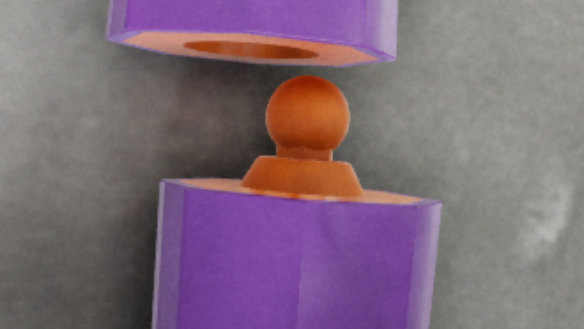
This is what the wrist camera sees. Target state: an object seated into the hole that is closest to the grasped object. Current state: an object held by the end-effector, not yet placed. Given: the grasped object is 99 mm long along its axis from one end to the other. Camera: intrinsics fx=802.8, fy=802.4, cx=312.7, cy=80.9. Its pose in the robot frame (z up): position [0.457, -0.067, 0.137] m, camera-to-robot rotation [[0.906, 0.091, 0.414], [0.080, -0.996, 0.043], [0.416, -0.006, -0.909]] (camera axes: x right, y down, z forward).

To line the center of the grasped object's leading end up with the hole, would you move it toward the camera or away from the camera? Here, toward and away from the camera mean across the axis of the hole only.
toward
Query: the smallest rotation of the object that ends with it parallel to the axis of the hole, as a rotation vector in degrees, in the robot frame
[1, 0, 1]
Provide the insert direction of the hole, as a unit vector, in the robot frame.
[0.00, 1.00, -0.02]
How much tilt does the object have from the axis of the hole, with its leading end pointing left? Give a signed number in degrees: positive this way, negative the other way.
-1
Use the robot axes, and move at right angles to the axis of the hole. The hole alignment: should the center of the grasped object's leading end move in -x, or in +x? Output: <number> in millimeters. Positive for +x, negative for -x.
-8.8
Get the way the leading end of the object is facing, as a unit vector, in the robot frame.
[0.01, 1.00, -0.03]
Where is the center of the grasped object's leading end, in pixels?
[311, 75]
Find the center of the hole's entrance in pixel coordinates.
[251, 49]
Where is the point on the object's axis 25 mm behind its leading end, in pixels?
[295, 268]
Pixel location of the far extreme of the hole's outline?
[253, 55]
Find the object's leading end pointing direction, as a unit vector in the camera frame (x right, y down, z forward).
[0.08, -0.99, 0.08]
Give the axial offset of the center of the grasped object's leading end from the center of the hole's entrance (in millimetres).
2.4 mm
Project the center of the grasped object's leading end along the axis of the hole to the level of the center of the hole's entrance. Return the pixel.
[312, 57]
